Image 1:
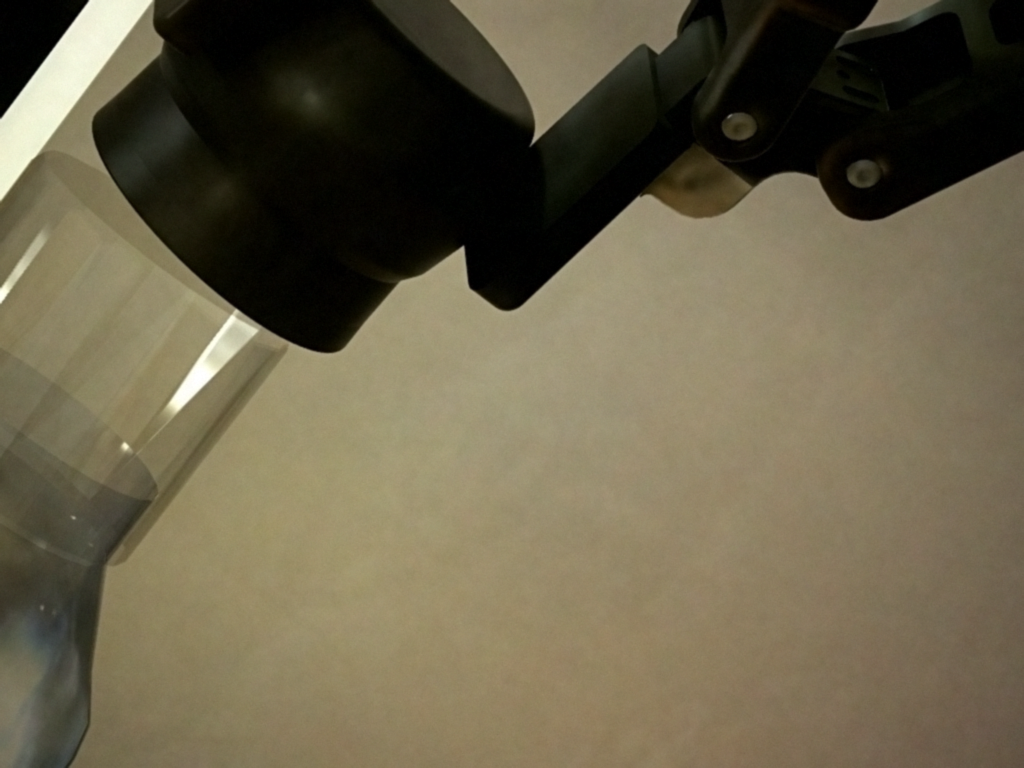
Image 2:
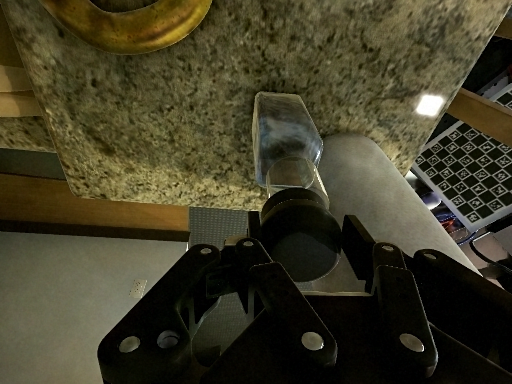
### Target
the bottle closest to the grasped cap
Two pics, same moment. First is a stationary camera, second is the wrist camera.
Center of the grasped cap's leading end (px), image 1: [220, 230]
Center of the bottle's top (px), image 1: [168, 243]
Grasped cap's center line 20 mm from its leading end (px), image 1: [316, 130]
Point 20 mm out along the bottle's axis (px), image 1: [255, 129]
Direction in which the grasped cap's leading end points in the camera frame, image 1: [-0.68, 0.68, 0.26]
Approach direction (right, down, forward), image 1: [-0.61, 0.78, 0.12]
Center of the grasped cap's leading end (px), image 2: [293, 216]
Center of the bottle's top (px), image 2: [299, 210]
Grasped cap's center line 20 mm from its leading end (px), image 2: [297, 233]
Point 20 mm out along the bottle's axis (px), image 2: [305, 230]
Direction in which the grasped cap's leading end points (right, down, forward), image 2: [-0.01, -0.49, 0.87]
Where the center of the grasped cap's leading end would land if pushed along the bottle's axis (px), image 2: [292, 211]
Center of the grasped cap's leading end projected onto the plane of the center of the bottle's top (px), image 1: [197, 261]
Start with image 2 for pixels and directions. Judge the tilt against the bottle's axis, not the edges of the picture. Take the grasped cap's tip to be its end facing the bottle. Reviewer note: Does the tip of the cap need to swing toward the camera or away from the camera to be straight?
The tip needs to swing 10.4° toward the camera.
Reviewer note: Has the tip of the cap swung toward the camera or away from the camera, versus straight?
The tip has swung 10.4° away from the camera.
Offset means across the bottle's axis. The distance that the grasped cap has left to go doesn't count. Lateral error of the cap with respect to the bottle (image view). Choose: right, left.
Left
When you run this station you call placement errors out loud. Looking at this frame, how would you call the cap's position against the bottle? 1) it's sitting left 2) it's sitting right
1
